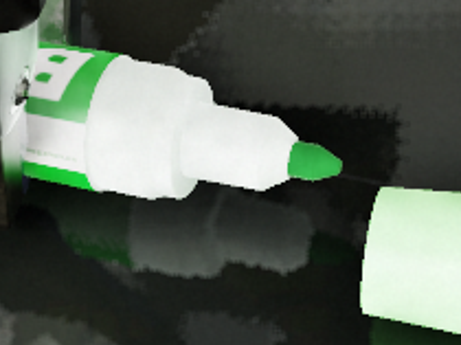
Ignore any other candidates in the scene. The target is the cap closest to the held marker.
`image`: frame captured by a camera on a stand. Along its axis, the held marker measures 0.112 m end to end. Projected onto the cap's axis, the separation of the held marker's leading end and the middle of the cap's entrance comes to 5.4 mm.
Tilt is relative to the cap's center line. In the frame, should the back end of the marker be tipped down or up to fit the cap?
down
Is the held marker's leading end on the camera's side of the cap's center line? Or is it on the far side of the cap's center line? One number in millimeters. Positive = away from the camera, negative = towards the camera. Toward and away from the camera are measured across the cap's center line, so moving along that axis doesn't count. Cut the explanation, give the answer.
+1.1
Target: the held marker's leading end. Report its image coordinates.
(340, 167)
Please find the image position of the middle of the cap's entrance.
(373, 250)
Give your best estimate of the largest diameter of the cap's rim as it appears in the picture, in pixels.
115 px
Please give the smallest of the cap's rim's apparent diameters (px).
14 px
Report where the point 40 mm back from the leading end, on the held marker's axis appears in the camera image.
(45, 111)
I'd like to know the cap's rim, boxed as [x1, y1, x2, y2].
[362, 193, 384, 307]
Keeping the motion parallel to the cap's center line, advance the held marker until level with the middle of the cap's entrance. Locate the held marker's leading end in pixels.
(385, 173)
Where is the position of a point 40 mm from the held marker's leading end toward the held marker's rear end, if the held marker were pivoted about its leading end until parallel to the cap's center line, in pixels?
(37, 130)
